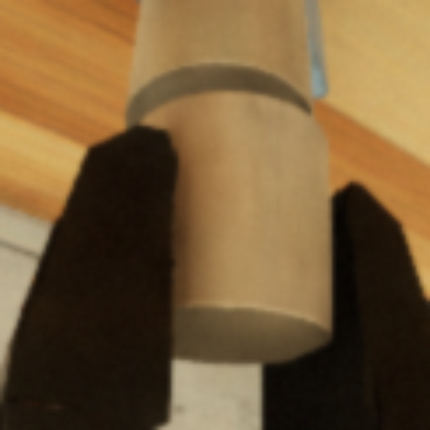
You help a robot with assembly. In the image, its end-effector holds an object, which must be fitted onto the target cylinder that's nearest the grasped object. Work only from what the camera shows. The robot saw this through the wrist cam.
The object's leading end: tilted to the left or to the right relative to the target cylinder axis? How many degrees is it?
0 deg

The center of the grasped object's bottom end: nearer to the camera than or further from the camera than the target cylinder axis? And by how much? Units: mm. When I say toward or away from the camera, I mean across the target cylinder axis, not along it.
0.3 mm nearer

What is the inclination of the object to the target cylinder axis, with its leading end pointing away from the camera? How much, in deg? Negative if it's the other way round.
-6

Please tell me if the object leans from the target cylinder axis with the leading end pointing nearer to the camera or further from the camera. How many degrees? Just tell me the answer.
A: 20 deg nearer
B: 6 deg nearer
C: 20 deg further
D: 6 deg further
B
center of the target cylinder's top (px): [219, 129]
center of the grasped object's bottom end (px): [231, 145]
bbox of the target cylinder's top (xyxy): [124, 63, 313, 182]
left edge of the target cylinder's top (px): [124, 126]
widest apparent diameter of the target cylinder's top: 189 px
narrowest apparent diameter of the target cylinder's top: 119 px
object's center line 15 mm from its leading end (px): [227, 239]
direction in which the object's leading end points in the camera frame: [0.08, -0.89, 0.44]
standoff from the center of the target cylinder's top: 3.2 mm
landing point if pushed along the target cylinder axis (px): [231, 128]
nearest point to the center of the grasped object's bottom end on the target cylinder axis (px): [218, 146]
